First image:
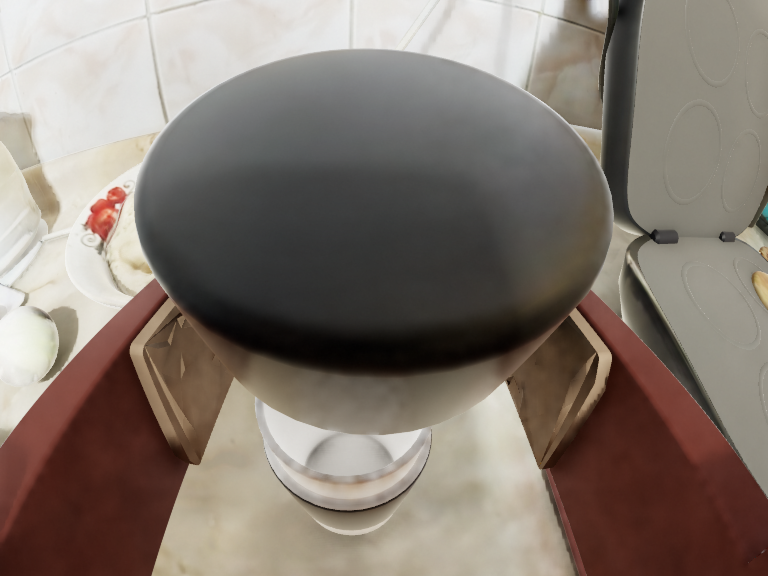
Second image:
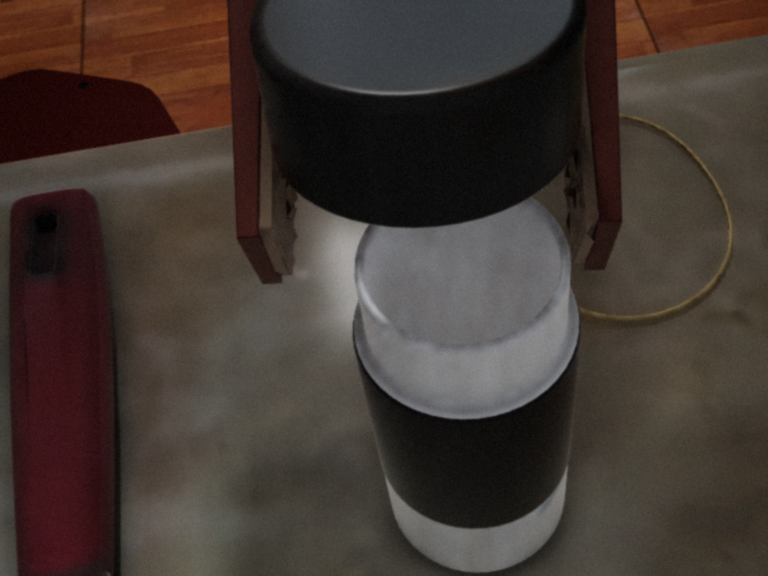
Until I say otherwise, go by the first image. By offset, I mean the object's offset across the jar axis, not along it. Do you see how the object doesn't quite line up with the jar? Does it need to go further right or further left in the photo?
It needs to go further left.
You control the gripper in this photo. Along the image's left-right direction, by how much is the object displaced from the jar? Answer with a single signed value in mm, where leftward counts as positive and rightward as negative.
-5.1 mm
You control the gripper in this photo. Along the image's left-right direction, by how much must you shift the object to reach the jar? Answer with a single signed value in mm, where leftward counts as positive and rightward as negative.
+5.1 mm
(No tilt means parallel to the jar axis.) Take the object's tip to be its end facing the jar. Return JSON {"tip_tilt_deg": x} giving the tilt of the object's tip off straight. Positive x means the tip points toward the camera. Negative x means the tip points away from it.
{"tip_tilt_deg": -10}
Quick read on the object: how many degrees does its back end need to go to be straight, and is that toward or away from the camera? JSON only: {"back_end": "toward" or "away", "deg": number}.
{"back_end": "away", "deg": 10}
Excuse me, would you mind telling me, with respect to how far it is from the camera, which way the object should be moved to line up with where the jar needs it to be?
Nearer the camera
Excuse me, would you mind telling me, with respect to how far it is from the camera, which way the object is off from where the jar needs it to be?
Too far from the camera
